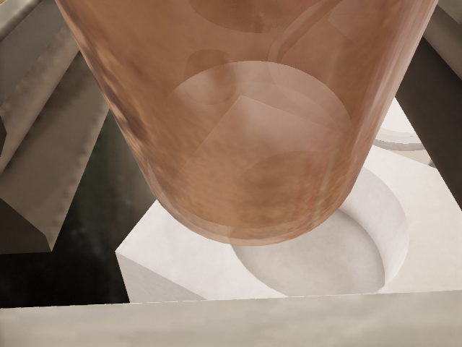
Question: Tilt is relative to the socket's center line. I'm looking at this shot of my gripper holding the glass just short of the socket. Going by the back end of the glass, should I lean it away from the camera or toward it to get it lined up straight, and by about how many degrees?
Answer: Away from the camera, 8°
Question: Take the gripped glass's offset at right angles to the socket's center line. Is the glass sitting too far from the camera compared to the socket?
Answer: No
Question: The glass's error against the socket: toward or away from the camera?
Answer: Toward
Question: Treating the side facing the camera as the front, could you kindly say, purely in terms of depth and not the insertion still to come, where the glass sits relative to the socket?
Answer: In front of it
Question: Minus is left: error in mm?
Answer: -21 mm
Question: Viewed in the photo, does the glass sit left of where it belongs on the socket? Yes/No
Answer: Yes
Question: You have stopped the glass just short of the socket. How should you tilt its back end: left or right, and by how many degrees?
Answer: Right, 2°
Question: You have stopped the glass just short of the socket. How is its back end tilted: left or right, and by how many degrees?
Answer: Left, 2°
